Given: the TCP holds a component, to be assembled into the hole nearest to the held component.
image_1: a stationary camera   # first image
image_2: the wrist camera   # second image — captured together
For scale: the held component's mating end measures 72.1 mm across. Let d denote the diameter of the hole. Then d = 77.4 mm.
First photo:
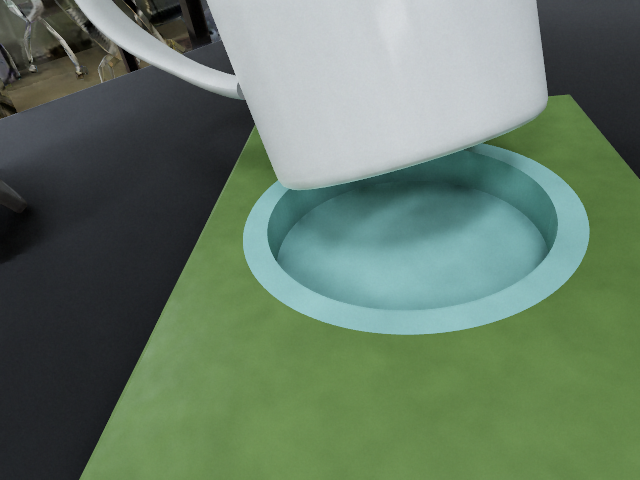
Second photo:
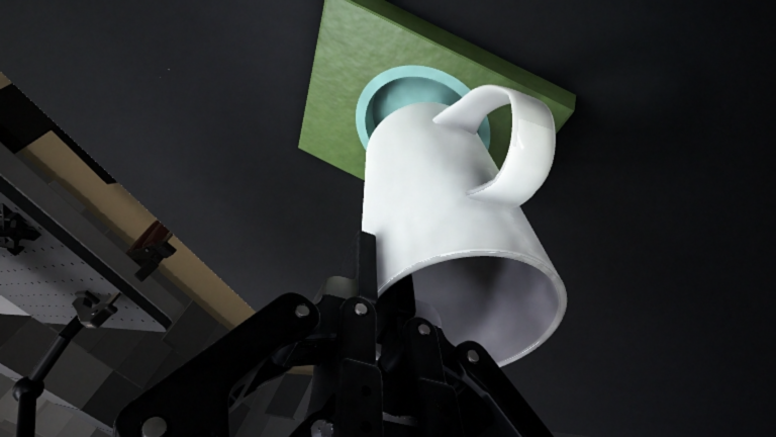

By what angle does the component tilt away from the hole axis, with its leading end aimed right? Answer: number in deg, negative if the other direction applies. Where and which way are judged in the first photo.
12.9
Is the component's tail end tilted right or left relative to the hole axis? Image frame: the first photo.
left
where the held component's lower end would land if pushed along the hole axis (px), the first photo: (407, 197)
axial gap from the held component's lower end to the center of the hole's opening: 15.5 mm
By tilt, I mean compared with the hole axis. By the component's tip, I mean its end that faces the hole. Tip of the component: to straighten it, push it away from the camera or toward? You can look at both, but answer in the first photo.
Away
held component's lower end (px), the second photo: (421, 153)
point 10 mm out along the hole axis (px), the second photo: (415, 141)
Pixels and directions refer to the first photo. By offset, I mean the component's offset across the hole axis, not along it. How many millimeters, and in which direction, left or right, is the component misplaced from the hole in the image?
1.3 mm, right
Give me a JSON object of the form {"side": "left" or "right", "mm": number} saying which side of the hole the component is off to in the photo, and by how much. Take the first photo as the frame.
{"side": "right", "mm": 1.3}
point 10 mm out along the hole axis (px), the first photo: (402, 179)
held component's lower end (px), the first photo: (406, 148)
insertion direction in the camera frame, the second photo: [0.34, -0.68, 0.65]
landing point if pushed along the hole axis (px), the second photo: (428, 139)
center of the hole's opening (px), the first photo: (403, 210)
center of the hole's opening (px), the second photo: (419, 132)
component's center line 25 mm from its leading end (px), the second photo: (427, 176)
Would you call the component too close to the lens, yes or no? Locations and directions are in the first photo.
No
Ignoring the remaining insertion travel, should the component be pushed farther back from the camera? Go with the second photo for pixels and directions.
No.
